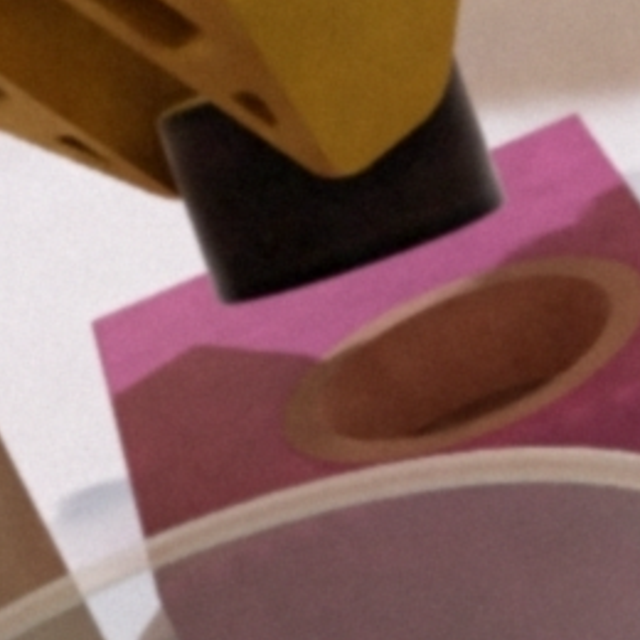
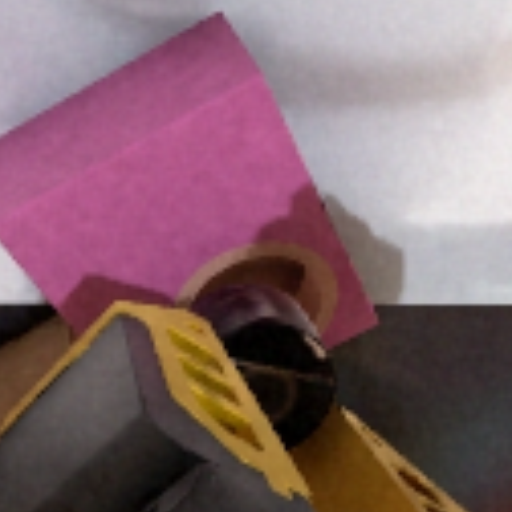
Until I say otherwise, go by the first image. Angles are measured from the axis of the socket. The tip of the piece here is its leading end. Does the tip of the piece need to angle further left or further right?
Further right
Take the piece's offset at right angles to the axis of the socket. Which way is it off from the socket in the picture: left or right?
Left
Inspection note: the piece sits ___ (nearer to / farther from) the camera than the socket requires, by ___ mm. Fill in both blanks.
Farther from, 4 mm
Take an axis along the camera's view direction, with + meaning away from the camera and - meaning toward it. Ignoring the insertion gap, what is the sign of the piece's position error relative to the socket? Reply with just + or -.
+
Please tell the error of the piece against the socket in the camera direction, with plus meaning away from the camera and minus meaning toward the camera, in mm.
+4 mm
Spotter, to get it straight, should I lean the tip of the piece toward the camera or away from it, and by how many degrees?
Away from the camera, 16°
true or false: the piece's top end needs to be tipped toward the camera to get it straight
true
